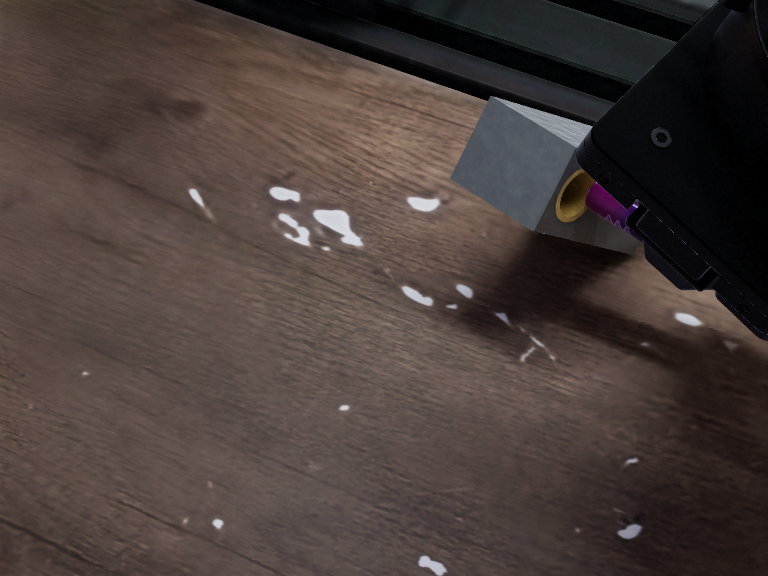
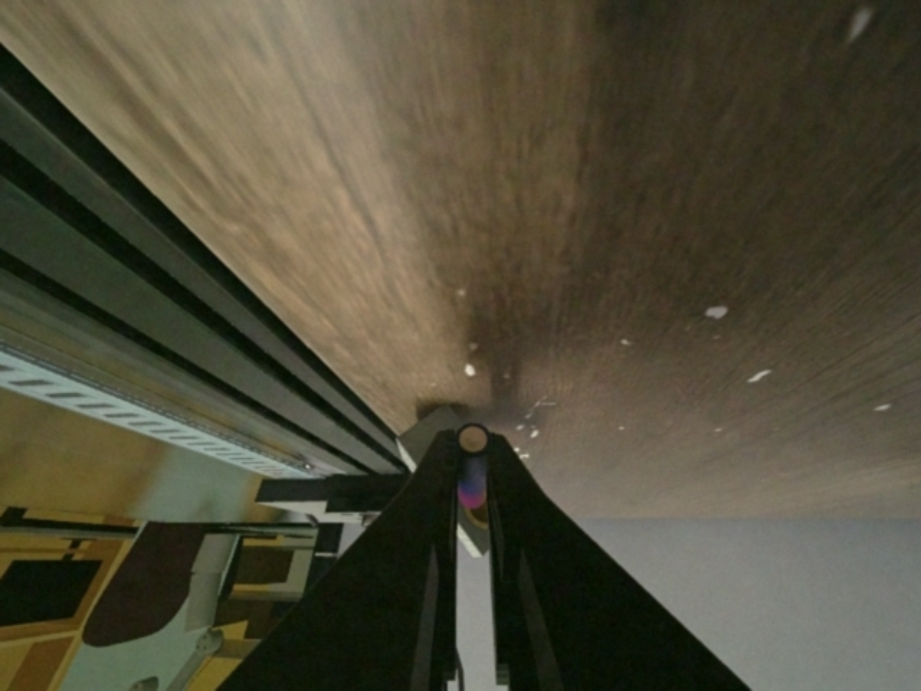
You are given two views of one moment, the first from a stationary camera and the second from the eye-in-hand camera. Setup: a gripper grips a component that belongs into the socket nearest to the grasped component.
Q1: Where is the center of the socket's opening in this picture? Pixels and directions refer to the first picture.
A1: (577, 194)

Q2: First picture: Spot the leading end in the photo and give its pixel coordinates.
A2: (594, 190)

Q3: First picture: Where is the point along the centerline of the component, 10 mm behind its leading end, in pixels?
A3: (624, 209)

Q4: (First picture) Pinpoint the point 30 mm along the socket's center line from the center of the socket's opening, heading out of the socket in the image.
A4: (658, 244)

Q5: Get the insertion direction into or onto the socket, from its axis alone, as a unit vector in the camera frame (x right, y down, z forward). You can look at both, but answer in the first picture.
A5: [-0.68, -0.46, 0.57]

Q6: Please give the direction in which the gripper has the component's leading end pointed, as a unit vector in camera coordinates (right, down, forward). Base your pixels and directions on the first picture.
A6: [-0.76, -0.51, 0.40]

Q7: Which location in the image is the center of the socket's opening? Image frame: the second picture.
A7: (486, 502)

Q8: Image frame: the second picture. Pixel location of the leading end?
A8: (472, 494)

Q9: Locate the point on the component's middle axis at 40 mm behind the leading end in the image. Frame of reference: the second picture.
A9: (473, 444)

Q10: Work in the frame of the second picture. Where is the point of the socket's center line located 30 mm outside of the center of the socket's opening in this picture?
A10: (500, 487)

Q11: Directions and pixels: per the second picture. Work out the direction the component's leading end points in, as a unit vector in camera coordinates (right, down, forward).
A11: [0.02, 0.69, 0.73]

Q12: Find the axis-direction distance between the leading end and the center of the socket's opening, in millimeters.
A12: 0.9 mm

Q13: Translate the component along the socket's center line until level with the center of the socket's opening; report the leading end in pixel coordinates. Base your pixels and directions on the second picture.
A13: (471, 494)

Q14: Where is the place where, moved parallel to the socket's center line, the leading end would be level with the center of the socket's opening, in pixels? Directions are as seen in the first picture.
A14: (592, 189)

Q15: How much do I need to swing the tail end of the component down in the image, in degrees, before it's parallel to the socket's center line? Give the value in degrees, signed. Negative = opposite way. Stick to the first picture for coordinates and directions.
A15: -1

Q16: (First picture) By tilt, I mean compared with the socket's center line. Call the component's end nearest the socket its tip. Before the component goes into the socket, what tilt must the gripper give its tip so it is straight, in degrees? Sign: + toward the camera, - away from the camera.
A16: -11°

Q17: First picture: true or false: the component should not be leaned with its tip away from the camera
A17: false

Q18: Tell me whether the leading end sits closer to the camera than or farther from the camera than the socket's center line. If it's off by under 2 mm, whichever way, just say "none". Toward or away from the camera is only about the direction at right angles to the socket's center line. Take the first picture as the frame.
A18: farther
